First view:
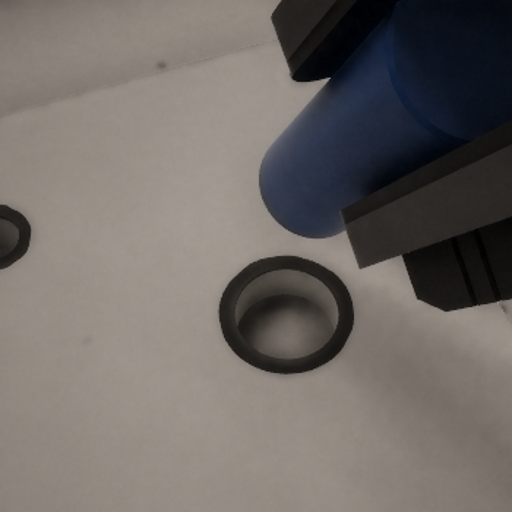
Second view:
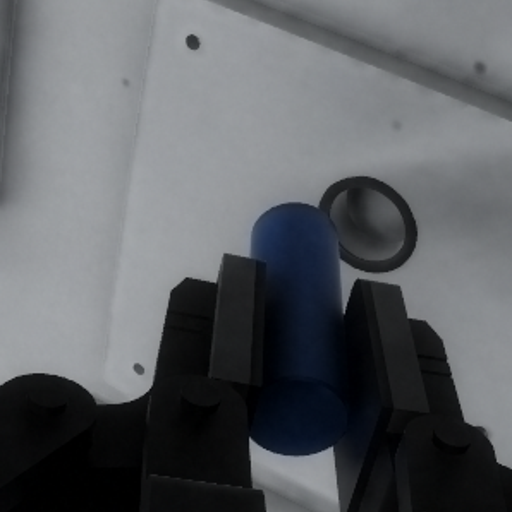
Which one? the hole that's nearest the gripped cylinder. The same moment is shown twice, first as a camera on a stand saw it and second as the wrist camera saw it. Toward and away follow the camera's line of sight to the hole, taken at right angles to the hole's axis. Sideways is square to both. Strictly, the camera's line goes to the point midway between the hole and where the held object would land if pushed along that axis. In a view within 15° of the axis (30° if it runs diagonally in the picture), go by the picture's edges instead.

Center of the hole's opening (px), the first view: (287, 312)
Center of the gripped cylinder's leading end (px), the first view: (313, 184)
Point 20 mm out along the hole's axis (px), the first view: (291, 245)
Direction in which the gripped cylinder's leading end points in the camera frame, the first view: [-0.36, 0.08, 0.93]
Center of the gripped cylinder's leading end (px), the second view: (294, 238)
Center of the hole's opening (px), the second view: (366, 225)
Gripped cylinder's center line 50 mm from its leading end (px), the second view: (295, 418)
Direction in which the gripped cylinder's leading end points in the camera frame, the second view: [-0.03, -0.45, 0.89]
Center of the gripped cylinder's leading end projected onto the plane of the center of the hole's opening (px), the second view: (345, 187)
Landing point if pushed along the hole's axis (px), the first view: (305, 268)
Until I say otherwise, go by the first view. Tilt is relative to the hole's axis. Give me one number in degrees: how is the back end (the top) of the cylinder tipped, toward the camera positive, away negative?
+22°
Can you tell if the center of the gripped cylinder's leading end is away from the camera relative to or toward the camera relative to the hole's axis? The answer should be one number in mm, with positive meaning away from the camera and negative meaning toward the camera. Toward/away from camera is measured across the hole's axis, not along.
8.6
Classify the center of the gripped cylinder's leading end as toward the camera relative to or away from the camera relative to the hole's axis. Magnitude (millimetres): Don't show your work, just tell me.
Away, 8.6 mm
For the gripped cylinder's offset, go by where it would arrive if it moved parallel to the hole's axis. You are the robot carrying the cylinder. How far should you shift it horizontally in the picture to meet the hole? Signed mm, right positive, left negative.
-2.4 mm
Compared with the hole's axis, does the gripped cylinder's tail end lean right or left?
Right
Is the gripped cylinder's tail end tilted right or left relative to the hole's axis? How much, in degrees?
Right, 15°
